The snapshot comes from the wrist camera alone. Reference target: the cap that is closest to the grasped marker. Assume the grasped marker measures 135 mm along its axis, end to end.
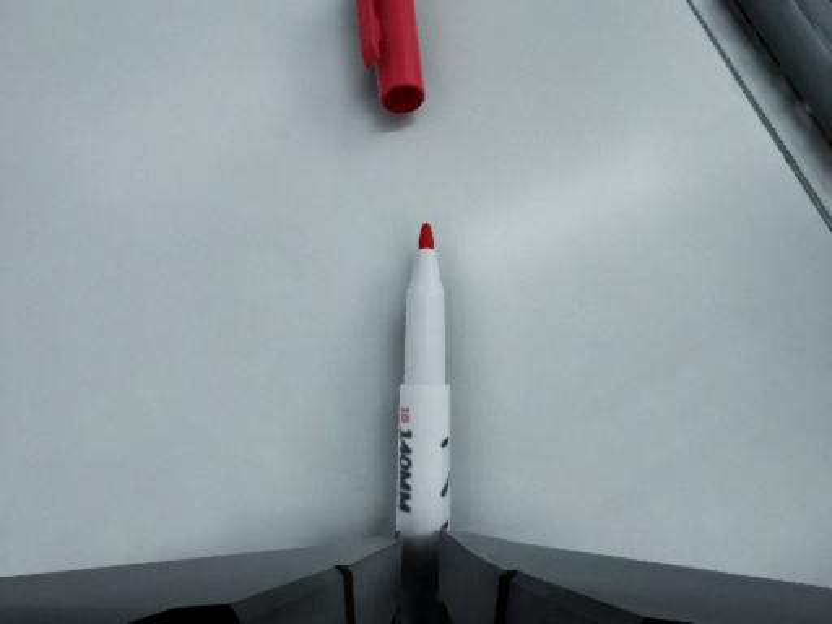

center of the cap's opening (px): [402, 99]
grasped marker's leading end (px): [426, 223]
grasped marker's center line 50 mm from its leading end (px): [424, 460]
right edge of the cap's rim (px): [422, 96]
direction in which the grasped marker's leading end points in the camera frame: [0.01, -0.98, 0.18]
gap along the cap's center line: 31.9 mm
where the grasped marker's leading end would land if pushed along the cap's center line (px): [409, 90]

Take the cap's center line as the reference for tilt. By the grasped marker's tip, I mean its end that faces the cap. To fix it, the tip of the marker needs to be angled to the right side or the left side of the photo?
It needs to be angled to the left side.

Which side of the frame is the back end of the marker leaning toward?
Left

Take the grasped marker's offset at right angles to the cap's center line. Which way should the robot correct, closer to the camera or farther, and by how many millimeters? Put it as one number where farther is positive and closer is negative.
+2.7 mm

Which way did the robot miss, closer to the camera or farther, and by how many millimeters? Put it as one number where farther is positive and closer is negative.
-2.7 mm

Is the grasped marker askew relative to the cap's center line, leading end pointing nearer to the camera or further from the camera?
further

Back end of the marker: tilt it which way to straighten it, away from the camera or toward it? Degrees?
Away from the camera, 4°
